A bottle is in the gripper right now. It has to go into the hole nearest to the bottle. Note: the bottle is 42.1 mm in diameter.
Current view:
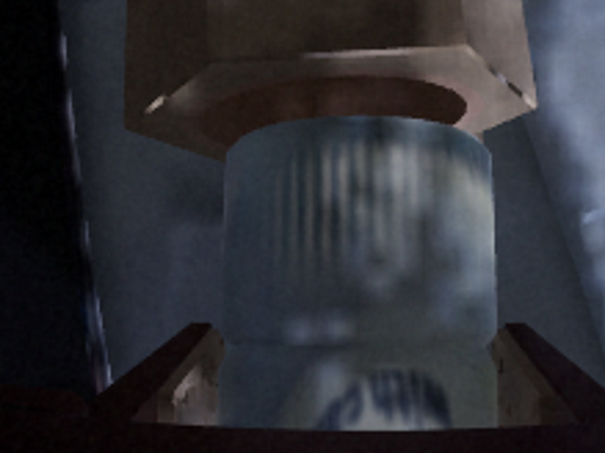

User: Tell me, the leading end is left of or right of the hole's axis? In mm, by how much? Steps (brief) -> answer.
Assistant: Leading end at [358, 150], hole at [332, 121]
Gap along the axis ≈ 6.5 mm
Pushed straight in, it lands at [355, 111]
Its miss has a component of 23.3 px right
Scale that way ≈ 6.05 px/mm
Offset = 23.3 / 6.05 = 3.9 mm
So: Right, 3.9 mm

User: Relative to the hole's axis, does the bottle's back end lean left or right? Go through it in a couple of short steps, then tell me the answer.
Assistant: Leading end at [358, 150]
30 mm back along its center line: [357, 337]
If it were straight, that would be at [371, 337]
The difference has a component of 13.9 px left
At about 6.55 px/mm, that's 13.9 / 6.55 = 2.1 mm
Its back end leans asin(2.1 / 30) = 4° that way, so its leading end points right
So: Left

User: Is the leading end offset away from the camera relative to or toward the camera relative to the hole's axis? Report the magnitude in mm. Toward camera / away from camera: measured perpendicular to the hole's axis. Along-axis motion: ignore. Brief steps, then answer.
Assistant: Leading end at [358, 150], hole at [332, 121]
Gap along the axis ≈ 6.5 mm
Pushed straight in, it lands at [355, 111]
Its miss has a component of 8.0 px toward the camera
Scale that way ≈ 1.75 px/mm
Offset = 8.0 / 1.75 = 4.6 mm
So: Toward, 4.6 mm

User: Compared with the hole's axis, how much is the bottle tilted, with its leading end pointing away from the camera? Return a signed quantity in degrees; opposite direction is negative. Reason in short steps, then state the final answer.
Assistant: If it were straight, the bottle would be seen about 75° from end-on
It's seen about 75° from end-on
Its back end leans 75 - 75 = 0°
So: 0

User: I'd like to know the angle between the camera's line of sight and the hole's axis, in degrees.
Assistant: 73°

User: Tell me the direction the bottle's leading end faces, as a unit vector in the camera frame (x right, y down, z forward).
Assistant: [0.01, -0.92, 0.39]

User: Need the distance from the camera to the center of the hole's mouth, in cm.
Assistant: 14.8 cm

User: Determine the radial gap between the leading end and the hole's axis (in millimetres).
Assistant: 6.0 mm
